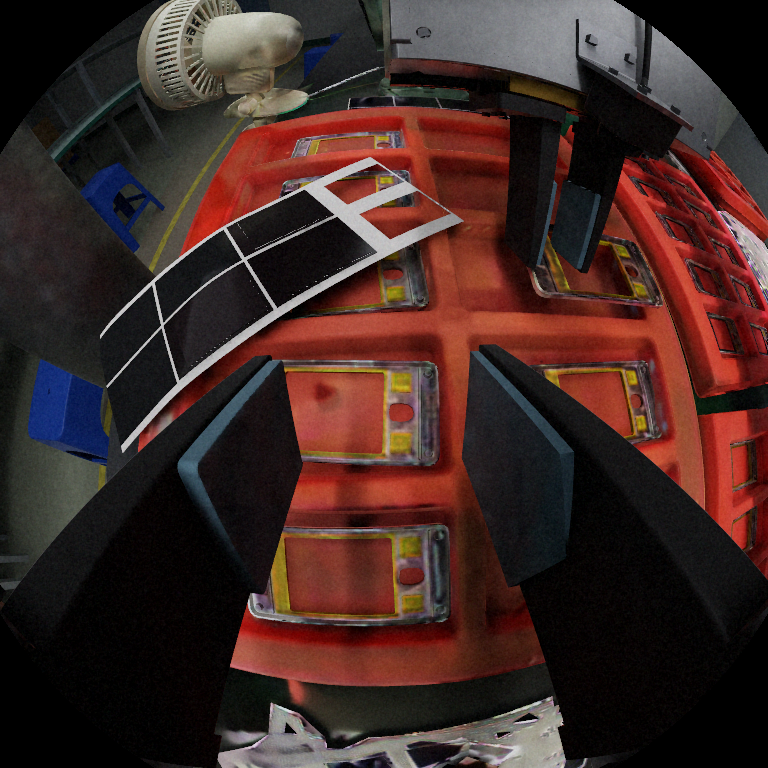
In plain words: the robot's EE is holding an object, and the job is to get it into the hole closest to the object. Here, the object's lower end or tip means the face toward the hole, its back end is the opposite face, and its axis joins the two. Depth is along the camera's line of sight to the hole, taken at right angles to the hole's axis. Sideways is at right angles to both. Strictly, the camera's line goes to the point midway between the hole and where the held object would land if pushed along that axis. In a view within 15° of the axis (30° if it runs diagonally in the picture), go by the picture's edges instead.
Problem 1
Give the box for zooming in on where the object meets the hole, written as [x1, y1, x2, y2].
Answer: [400, 120, 740, 460]
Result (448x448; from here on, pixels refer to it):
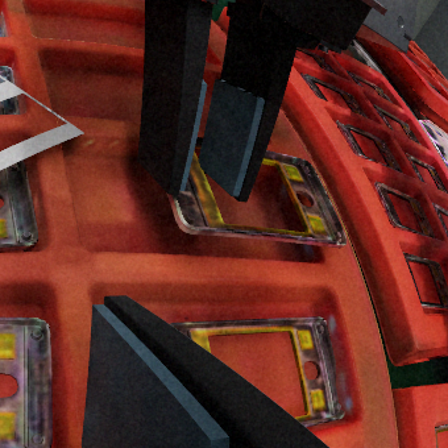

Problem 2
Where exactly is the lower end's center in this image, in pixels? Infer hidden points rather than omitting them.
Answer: [255, 193]

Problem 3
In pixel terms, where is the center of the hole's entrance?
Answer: [206, 193]

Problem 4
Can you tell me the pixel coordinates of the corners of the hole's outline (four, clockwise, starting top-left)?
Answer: [58, 131], [279, 158], [325, 263], [85, 254]

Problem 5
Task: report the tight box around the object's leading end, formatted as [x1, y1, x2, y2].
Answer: [144, 137, 344, 250]

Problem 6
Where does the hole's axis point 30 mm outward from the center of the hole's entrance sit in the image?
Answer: [236, 149]

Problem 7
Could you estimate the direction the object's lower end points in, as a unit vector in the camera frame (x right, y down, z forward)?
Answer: [0.01, 0.29, 0.96]

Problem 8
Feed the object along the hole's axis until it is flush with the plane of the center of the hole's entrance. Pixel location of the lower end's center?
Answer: [239, 212]

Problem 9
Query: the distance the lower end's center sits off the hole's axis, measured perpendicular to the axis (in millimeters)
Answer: 18.0 mm
